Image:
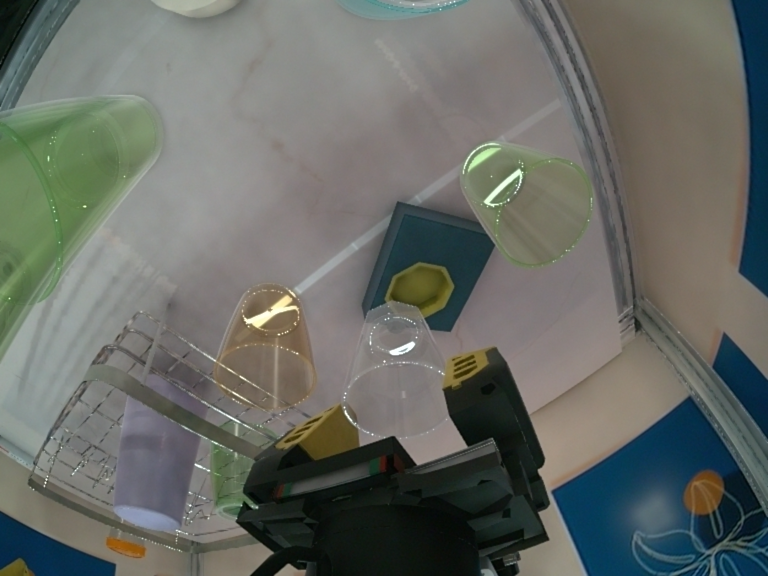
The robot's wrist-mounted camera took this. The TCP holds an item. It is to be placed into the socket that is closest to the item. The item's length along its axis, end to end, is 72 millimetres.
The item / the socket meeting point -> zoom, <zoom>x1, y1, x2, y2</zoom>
<zoom>220, 170, 480, 430</zoom>
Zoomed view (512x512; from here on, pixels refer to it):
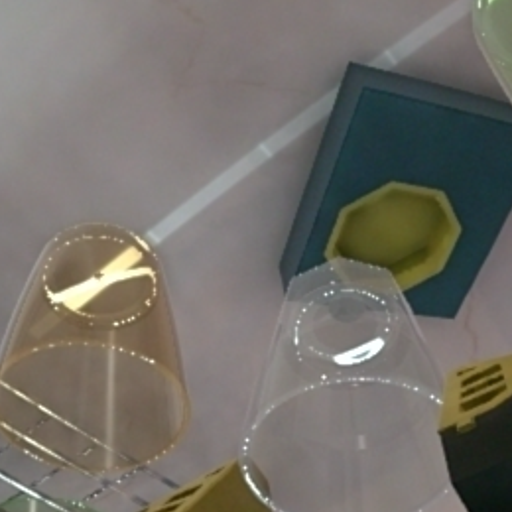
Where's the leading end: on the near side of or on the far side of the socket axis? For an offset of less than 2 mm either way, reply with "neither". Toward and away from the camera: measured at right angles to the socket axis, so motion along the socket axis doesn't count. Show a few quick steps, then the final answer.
Leading end at (344, 313), socket at (394, 241)
Gap along the axis ≈ 39.5 mm
Pushed straight in, it lands at (323, 247)
Its miss has a component of 19.6 px to the near side
Scale that way ≈ 1.91 px/mm
Offset = 19.6 / 1.91 = 10.3 mm
=> near side
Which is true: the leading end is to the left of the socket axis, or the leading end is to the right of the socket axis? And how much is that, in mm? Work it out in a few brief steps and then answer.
Leading end at (344, 313), socket at (394, 241)
Gap along the axis ≈ 39.5 mm
Pushed straight in, it lands at (323, 247)
Its miss has a component of 68.1 px left
Scale that way ≈ 2.47 px/mm
Offset = 68.1 / 2.47 = 27.6 mm
=> 27.6 mm left
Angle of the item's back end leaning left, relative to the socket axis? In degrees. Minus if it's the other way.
+6
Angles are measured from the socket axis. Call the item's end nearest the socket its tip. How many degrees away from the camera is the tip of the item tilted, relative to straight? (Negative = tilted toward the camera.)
11°
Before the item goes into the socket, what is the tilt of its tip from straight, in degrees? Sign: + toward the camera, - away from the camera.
-11°
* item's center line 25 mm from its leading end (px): (347, 356)
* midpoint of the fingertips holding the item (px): (352, 427)
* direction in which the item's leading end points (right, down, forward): [-0.02, -0.47, 0.88]
